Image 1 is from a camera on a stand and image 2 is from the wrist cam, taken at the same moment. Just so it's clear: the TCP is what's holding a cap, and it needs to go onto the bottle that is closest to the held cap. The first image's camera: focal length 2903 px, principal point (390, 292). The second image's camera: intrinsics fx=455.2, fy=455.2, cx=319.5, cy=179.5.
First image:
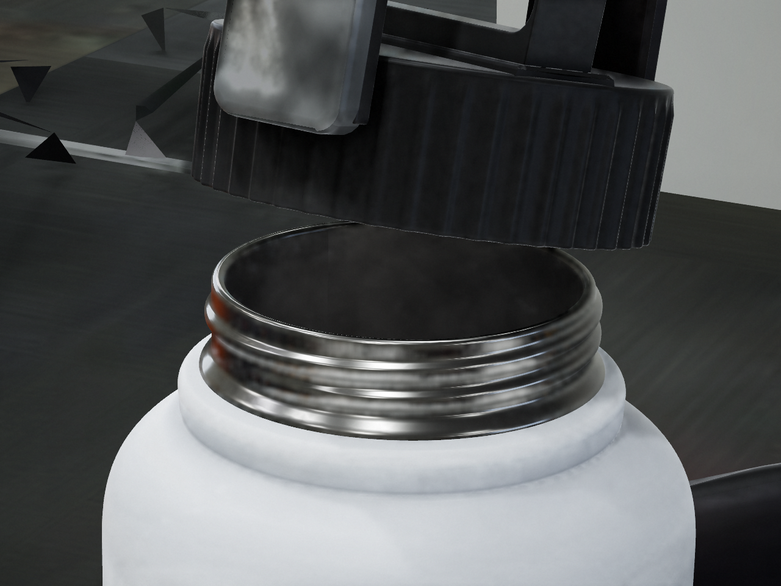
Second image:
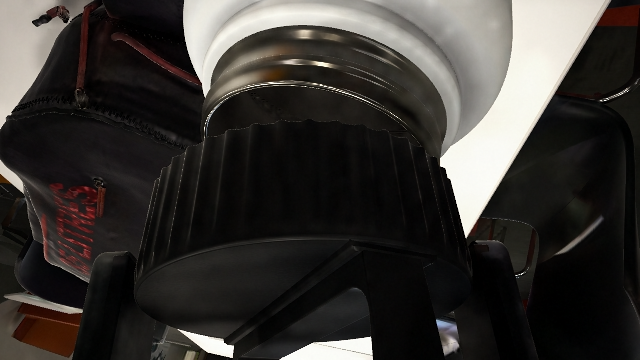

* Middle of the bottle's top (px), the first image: (403, 275)
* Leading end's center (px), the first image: (420, 209)
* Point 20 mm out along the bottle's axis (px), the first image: (407, 146)
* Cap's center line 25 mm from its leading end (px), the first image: (446, 41)
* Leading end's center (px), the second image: (304, 209)
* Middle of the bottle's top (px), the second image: (314, 165)
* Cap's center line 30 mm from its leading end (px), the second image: (307, 340)
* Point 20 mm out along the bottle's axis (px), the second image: (295, 239)
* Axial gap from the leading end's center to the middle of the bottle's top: 10.9 mm
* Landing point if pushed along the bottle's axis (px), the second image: (313, 171)
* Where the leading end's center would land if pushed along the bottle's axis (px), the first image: (418, 279)

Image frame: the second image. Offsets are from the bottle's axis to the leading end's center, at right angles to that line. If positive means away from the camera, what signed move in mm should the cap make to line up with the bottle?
-2.7 mm

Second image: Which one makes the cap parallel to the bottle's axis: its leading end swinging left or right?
Right

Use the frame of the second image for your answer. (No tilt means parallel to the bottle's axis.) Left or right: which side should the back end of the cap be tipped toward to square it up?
Left

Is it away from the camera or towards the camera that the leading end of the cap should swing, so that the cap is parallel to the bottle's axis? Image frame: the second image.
Towards

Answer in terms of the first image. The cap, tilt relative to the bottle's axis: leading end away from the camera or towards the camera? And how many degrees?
Towards, 12°

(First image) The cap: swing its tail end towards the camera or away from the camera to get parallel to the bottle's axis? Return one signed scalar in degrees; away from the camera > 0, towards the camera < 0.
-12

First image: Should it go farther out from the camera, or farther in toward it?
Farther out from the camera, 1.6 mm.

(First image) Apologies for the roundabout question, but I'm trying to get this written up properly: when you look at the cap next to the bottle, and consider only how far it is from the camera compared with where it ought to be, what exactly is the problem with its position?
It's too close to the camera
